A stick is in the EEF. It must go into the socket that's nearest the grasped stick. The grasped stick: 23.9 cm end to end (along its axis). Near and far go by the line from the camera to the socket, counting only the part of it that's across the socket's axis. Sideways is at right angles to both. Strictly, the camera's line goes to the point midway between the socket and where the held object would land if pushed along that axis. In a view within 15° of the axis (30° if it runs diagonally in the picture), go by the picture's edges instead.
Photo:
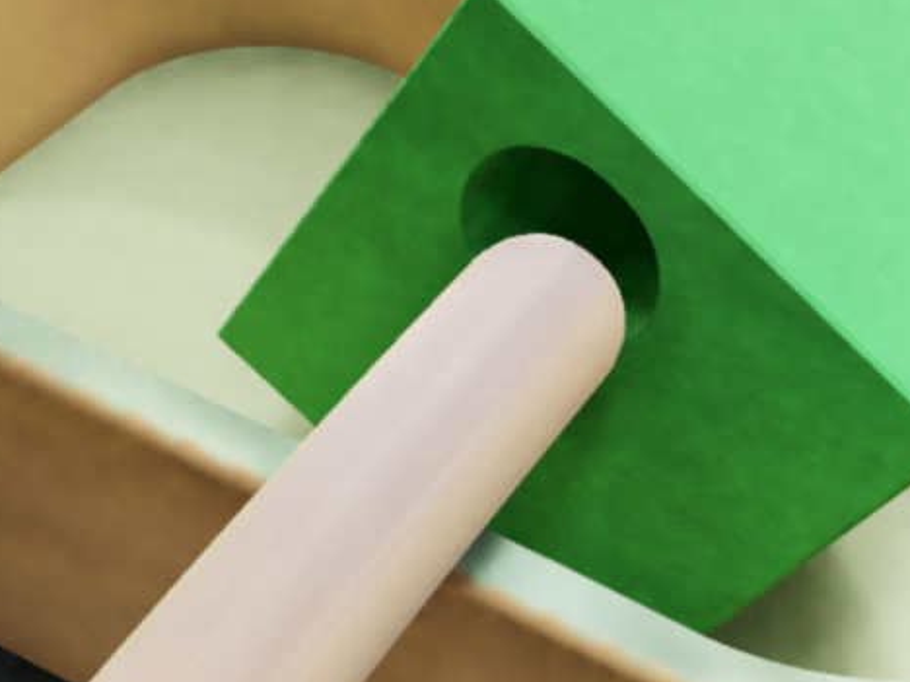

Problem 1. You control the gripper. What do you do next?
Tilt the stick's tail end 3° left and 4° to the far side, pivoting on its leading end. Shift the stick 0.3 cm left and 0.3 cm to the far side. Then guide it straight in.
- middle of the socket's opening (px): (558, 248)
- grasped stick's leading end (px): (563, 289)
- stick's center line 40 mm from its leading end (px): (341, 565)
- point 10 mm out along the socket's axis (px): (502, 306)
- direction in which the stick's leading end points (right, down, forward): [0.39, -0.61, 0.69]
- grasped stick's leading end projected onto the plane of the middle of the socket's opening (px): (595, 255)
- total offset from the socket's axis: 0.4 cm
